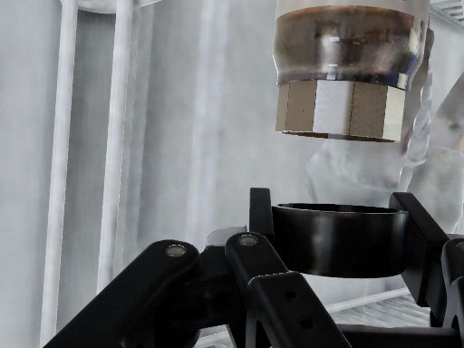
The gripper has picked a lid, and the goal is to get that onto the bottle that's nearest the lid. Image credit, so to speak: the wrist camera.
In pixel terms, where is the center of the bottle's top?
[336, 137]
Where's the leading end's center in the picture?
[337, 207]
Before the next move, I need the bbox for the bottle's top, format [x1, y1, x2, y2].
[276, 131, 400, 143]
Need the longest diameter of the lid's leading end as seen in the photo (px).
138
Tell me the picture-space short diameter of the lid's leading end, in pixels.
8
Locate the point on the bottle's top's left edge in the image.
[275, 132]
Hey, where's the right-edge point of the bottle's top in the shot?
[401, 142]
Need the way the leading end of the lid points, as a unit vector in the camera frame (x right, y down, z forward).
[0.04, -1.00, 0.00]
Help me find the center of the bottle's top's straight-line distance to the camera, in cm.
15.1 cm
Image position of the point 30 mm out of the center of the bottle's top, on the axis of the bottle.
[327, 231]
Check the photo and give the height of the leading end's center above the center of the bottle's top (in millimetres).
22.5
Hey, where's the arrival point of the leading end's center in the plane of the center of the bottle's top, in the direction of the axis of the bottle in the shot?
[344, 139]
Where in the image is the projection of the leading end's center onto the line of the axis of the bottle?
[329, 208]
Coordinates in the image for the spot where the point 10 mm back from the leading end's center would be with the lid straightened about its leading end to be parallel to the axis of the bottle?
[334, 237]
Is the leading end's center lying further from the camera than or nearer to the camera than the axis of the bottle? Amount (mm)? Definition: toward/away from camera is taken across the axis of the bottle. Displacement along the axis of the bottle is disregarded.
Unclear from this view: probably between 10.0 mm nearer and 14.0 mm further. A closer look or another angle would help.
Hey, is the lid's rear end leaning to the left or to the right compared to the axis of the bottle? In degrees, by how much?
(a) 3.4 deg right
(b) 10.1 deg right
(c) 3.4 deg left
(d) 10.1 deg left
a
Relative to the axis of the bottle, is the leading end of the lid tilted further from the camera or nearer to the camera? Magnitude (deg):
1.8 deg further
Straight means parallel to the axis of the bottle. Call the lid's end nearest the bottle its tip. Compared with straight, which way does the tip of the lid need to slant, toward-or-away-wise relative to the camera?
Toward the camera
